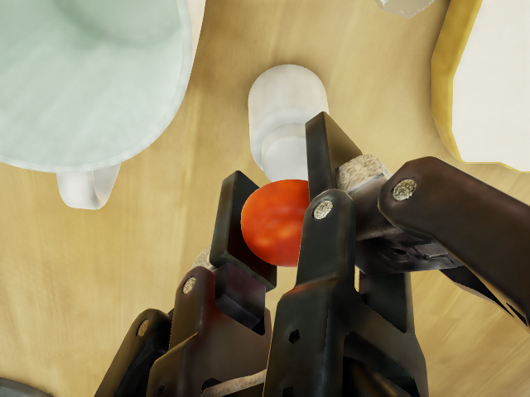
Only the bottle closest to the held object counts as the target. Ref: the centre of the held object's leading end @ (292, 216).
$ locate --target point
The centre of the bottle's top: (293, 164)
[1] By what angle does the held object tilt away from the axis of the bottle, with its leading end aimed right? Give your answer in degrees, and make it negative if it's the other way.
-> +3
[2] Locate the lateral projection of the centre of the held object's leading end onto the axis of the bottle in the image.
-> (298, 218)
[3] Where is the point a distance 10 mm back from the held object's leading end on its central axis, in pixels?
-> (292, 242)
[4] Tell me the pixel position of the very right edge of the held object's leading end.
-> (343, 213)
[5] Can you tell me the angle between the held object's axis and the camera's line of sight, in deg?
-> 46°
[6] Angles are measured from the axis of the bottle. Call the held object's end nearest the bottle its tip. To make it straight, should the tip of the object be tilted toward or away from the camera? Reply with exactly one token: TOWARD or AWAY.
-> AWAY
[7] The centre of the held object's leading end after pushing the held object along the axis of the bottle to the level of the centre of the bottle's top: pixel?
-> (287, 162)
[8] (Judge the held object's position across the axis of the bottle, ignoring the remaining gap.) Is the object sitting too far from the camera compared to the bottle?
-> No
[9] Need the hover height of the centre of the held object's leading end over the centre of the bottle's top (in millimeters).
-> 29 mm
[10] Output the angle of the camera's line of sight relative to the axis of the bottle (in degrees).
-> 33°
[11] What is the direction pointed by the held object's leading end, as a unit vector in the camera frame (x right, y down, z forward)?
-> [0.03, -0.69, 0.73]
